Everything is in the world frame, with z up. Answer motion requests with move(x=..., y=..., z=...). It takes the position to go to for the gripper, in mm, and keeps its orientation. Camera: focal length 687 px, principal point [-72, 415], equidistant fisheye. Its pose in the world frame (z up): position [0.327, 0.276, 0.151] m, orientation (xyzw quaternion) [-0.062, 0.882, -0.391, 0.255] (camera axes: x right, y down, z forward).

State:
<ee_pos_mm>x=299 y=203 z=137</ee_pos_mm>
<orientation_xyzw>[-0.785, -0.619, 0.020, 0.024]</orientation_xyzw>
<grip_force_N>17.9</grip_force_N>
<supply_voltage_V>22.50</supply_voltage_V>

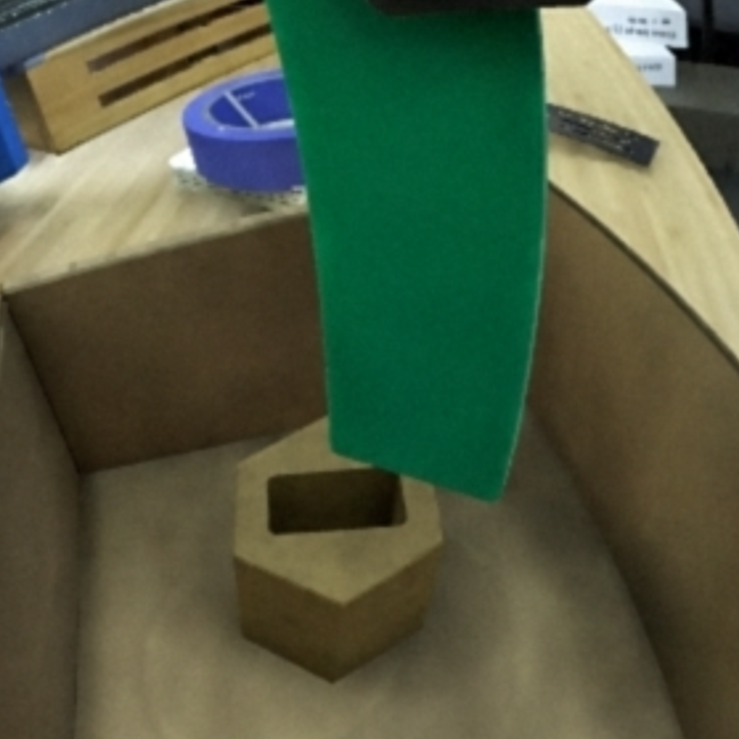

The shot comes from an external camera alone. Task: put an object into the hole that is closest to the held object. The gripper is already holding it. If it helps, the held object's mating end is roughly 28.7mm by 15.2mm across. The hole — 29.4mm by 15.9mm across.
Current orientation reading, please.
[-0.785, -0.619, 0.020, 0.024]
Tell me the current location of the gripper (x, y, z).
x=299 y=203 z=137
